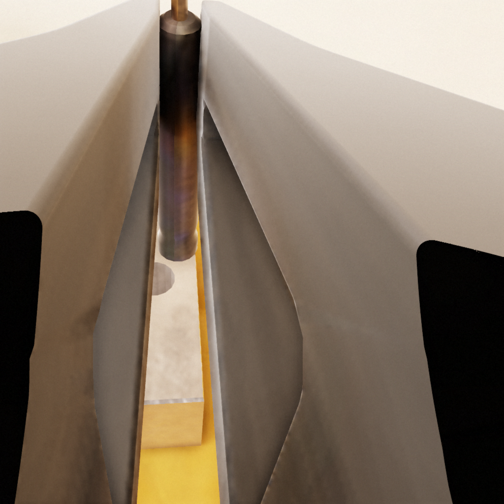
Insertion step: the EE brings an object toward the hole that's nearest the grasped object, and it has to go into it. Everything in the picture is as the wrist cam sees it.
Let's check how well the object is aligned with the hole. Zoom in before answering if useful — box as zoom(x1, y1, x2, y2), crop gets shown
zoom(30, 80, 340, 390)
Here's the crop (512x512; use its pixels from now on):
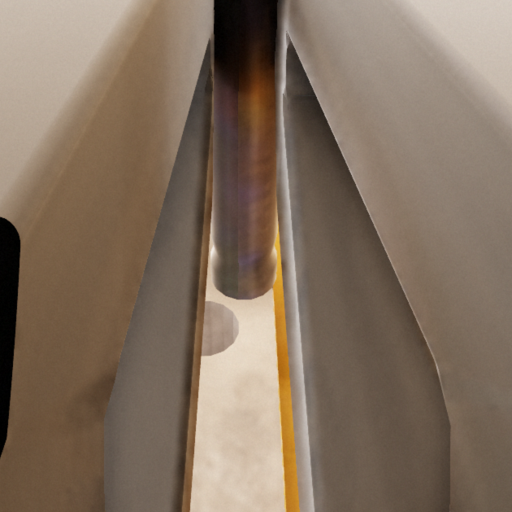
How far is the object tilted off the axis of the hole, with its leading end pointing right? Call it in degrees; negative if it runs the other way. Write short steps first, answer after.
Leading end at [243, 277]
30 mm back along its center line: [244, 68]
If it were straight, that would be at [243, 56]
The difference has a component of 0.3 px right
At about 11.23 px/mm, that's 0.3 / 11.23 = 0.0 mm
Its back end leans asin(0.0 / 30) = 0° that way
Answer: 0
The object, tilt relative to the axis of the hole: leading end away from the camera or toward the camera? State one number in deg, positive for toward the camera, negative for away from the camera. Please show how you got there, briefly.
If it were straight, the object would be seen about 42° from end-on
It's seen about 38° from end-on
Its back end leans 42 - 38 = 4° toward the camera, so its leading end points away from the camera
Answer: -4
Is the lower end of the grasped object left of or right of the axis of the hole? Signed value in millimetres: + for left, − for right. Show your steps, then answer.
Leading end at [243, 277], hole at [203, 327]
Gap along the axis ≈ 12.6 mm
Pushed straight in, it lands at [243, 346]
Its miss has a component of 40.0 px right
Scale that way ≈ 8.2 px/mm
Offset = 40.0 / 8.2 = 4.9 mm
Answer: -4.9
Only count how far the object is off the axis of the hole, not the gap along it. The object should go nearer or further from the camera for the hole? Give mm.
Further, 3.1 mm.
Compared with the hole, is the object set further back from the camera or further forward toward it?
Further forward
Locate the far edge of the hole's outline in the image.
[203, 300]
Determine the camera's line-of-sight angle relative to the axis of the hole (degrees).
39
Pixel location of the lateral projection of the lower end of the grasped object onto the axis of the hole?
[199, 258]
